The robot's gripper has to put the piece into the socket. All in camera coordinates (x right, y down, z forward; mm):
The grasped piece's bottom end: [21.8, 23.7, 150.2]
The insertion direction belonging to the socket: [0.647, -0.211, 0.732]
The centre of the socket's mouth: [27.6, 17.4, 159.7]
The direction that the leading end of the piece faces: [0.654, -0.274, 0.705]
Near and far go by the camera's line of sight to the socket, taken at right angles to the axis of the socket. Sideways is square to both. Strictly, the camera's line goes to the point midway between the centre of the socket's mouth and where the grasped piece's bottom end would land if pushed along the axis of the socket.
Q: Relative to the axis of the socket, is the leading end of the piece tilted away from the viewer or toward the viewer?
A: Toward
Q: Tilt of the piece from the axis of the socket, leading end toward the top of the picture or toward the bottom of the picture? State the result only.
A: Up
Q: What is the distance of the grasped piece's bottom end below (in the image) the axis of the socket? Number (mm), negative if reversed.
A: 4.3
